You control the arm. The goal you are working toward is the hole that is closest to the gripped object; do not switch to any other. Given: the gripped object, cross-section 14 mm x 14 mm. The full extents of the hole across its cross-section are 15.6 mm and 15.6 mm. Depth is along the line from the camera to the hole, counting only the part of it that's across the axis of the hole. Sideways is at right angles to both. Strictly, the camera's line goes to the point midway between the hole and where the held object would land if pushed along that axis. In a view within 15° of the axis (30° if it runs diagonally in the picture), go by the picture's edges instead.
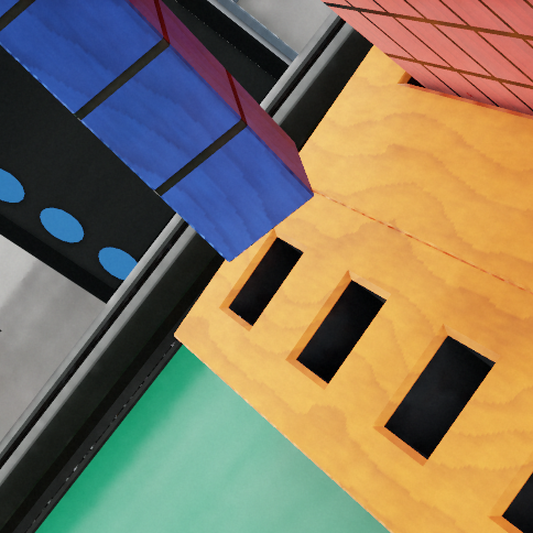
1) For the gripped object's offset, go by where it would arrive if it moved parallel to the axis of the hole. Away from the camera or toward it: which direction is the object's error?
Away from the camera.
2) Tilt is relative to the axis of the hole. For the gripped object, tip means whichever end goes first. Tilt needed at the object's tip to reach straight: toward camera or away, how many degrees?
Toward, 8°
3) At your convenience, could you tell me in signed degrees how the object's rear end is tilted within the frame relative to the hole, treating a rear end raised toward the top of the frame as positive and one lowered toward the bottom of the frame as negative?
+8°
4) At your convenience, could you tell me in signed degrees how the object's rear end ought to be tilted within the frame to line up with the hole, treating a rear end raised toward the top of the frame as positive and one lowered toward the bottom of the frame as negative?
-8°
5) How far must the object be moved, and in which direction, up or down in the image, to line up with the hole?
7 mm down
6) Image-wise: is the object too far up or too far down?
Too far up
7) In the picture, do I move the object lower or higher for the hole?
Move it lower in the picture.
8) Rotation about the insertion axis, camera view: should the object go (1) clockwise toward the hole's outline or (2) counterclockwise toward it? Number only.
2
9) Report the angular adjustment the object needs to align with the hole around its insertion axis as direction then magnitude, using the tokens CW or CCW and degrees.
CCW 21
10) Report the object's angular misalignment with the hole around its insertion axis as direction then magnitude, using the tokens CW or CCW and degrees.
CW 21
